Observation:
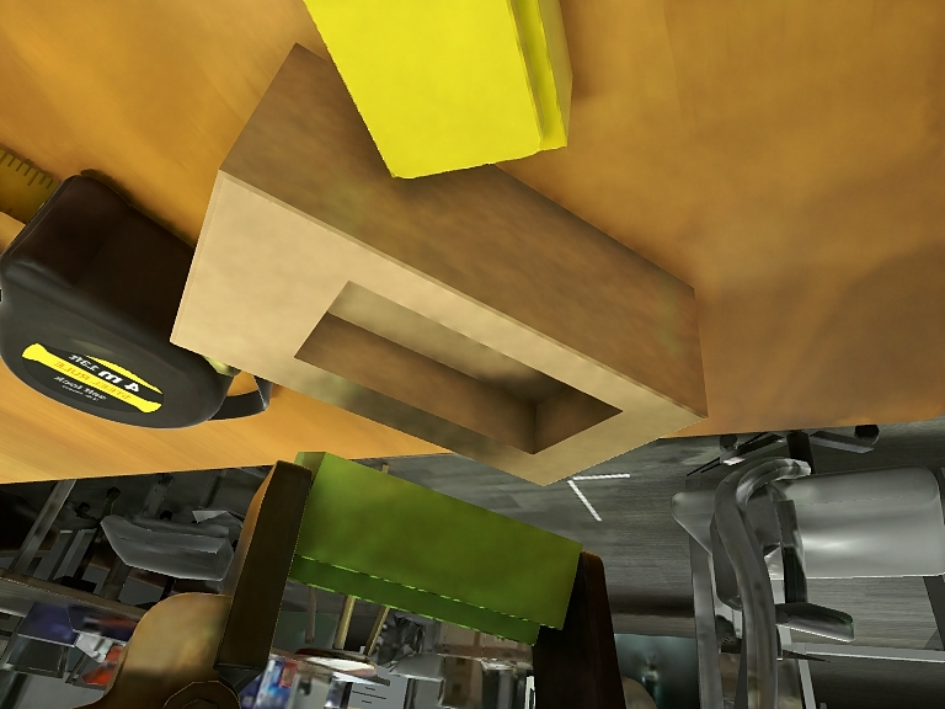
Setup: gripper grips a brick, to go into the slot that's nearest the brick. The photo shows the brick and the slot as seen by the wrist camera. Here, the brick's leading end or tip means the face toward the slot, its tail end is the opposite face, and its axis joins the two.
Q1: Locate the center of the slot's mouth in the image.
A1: (458, 384)
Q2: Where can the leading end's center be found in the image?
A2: (437, 496)
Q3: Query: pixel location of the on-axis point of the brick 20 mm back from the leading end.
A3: (410, 583)
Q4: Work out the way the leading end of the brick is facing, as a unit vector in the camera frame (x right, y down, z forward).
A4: [0.30, -0.91, 0.30]
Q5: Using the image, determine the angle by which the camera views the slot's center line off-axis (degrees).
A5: 59°
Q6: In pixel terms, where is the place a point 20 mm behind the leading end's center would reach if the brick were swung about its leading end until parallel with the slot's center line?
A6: (422, 584)
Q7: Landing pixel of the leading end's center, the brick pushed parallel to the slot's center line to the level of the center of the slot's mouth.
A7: (448, 435)
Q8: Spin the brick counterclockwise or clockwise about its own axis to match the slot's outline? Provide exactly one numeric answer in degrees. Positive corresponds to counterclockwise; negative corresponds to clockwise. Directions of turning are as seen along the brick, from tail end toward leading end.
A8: -1
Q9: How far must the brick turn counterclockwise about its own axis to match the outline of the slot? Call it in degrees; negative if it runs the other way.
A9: -1
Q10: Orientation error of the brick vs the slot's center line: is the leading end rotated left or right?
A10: right
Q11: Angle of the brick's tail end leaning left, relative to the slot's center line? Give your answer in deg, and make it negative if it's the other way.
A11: 8
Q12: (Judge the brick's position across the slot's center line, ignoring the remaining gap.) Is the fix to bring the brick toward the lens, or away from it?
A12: Toward the lens, 25 mm.
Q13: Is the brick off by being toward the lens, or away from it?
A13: Away from the lens, 25 mm.
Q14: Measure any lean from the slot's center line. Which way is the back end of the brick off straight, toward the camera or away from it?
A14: Away from the camera, by 17°.
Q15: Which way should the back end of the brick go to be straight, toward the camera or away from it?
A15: Toward the camera, by 17°.
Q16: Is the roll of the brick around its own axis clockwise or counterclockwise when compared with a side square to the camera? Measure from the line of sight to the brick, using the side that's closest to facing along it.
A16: clockwise
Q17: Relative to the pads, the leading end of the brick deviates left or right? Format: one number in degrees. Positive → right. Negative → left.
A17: 3
